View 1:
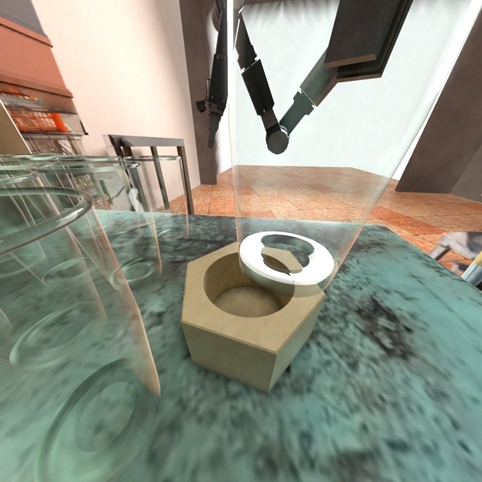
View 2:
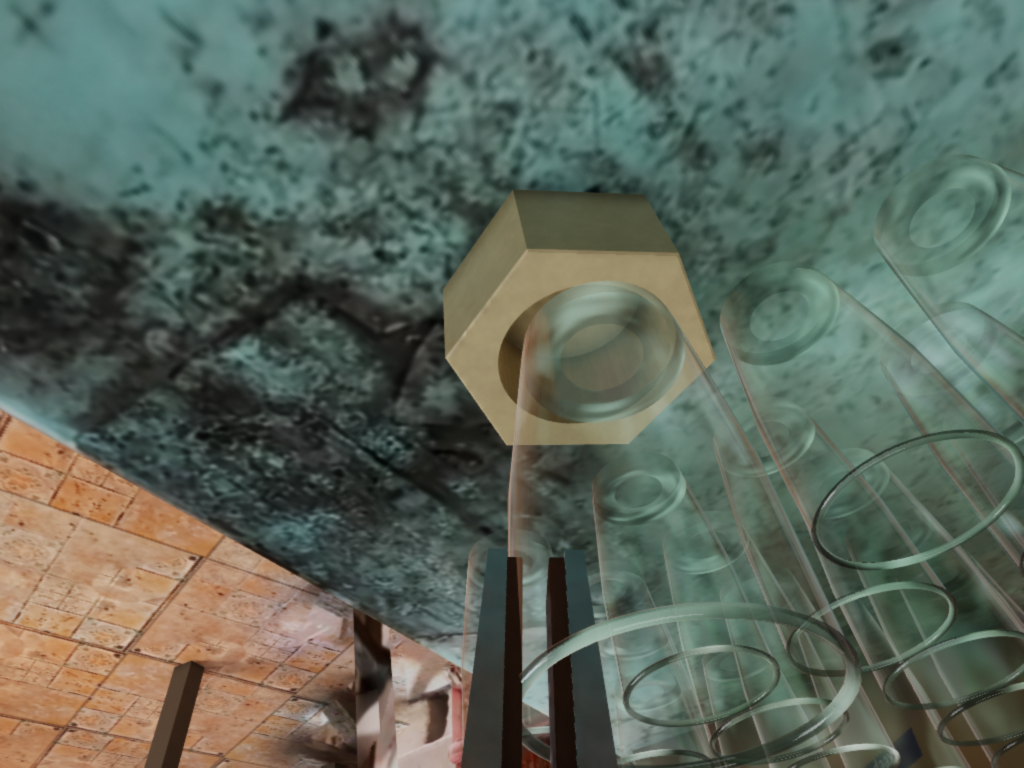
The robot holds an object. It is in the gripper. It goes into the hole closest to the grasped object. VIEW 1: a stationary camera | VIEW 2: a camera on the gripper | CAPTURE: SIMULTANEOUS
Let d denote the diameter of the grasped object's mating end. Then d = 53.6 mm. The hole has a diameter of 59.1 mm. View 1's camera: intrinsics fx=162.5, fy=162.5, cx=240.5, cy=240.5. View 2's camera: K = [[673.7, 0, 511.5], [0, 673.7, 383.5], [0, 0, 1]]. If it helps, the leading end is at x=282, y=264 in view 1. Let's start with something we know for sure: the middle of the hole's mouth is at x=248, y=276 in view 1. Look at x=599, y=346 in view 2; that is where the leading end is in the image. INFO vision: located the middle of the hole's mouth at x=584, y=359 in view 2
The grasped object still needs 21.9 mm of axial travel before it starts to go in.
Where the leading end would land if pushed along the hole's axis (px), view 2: x=585, y=306
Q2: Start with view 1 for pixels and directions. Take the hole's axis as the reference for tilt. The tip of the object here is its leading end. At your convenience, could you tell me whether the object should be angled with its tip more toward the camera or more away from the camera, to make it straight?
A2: Away
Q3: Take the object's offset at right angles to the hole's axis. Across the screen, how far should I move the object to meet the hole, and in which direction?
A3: 18.7 mm to the left
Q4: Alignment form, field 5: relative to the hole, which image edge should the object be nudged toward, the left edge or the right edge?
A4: Left edge
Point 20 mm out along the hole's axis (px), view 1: x=249, y=251
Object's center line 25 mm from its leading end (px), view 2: x=612, y=401
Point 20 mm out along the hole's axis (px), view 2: x=595, y=397
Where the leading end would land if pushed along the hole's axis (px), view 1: x=277, y=293
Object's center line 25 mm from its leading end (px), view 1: x=291, y=218
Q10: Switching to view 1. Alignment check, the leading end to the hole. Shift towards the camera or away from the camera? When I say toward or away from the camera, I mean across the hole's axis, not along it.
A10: Away
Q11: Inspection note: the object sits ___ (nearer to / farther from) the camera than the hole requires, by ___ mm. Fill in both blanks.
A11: Nearer to, 10.8 mm
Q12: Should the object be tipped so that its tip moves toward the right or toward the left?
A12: Its tip should move toward the right.
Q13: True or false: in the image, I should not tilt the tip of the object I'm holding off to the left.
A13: True
